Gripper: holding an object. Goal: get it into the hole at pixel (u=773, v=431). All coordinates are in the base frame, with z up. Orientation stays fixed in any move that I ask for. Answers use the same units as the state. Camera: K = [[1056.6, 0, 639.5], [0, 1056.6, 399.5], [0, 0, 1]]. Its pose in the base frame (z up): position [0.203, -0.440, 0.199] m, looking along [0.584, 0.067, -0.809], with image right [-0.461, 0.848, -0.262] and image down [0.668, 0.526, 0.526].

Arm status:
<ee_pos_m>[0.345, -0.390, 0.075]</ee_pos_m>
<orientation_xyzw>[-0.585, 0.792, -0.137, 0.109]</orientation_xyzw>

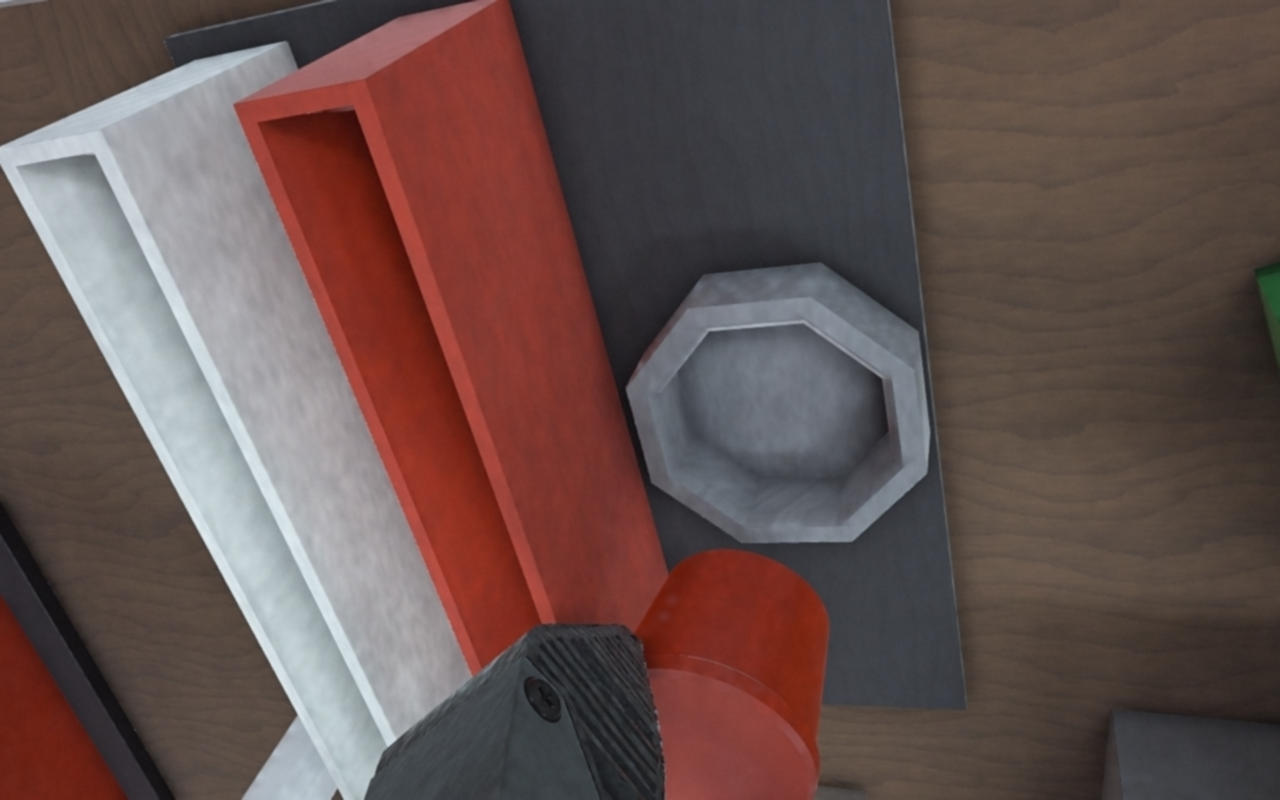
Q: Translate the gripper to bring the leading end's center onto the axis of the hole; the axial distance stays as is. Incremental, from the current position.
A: [-0.026, -0.014, 0.000]
